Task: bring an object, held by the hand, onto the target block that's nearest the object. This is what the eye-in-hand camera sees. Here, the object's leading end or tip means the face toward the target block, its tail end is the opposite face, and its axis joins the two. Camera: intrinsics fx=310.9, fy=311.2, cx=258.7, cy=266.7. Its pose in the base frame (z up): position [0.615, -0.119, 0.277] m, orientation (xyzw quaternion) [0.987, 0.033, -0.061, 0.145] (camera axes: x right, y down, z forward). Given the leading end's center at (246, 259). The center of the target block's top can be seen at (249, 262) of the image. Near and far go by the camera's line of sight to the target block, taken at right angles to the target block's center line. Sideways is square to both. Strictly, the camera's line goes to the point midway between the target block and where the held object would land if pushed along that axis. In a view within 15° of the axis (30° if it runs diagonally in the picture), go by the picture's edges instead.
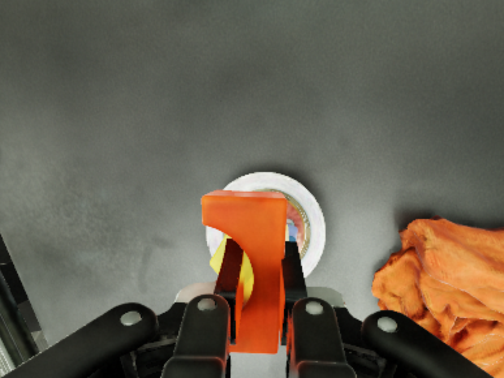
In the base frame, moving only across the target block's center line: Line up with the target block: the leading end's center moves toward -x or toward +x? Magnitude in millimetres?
-x, 1 mm
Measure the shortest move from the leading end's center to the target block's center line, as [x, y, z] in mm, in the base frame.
[-1.0, -5.4, 0.0]
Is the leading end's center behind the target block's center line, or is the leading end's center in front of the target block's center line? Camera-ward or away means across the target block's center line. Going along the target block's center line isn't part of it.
In front
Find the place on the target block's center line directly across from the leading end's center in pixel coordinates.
(244, 270)
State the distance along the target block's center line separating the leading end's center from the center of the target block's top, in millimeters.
14 mm
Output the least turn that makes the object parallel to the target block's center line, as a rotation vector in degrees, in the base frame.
[-1, -7, 0]
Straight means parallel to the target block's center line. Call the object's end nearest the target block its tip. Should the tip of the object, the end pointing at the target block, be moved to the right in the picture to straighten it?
Yes
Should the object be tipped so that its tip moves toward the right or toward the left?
Its tip should move toward the right.
